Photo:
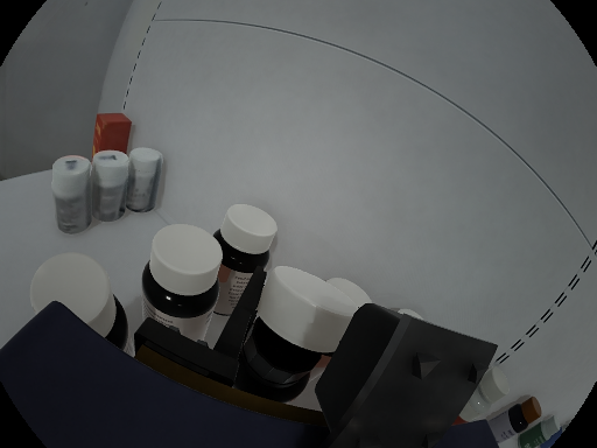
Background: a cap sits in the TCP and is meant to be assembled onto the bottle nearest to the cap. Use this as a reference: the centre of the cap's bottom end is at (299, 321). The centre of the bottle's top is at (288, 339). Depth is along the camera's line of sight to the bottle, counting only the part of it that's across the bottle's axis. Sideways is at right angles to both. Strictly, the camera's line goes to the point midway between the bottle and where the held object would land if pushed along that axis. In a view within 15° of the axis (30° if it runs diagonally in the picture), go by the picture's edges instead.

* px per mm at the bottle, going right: 1.8
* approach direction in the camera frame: [-0.44, 0.79, 0.43]
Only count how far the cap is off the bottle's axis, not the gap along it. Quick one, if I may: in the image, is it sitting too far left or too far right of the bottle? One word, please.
left
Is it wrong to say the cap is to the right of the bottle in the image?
Yes
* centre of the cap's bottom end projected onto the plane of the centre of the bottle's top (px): (286, 337)
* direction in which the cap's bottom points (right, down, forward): [-0.45, 0.89, 0.04]
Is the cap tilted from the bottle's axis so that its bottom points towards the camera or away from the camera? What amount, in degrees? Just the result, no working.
towards, 22°
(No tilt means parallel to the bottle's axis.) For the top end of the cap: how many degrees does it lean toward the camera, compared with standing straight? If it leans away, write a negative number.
-22°
